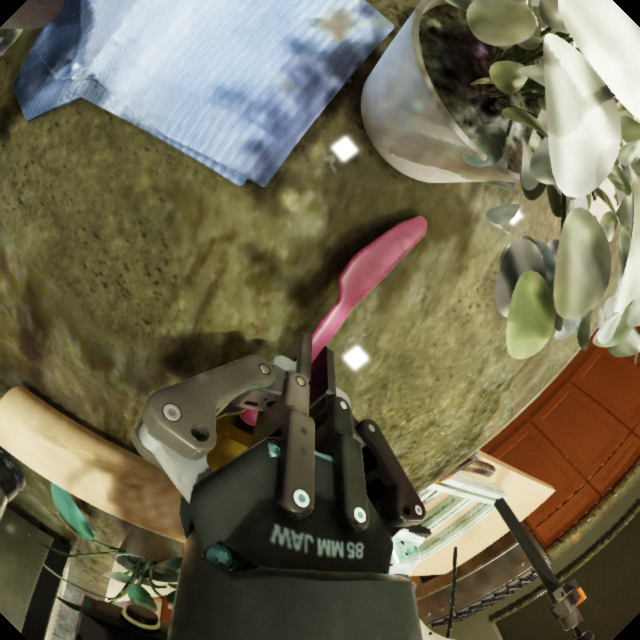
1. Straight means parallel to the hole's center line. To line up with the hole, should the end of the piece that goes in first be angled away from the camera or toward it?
away
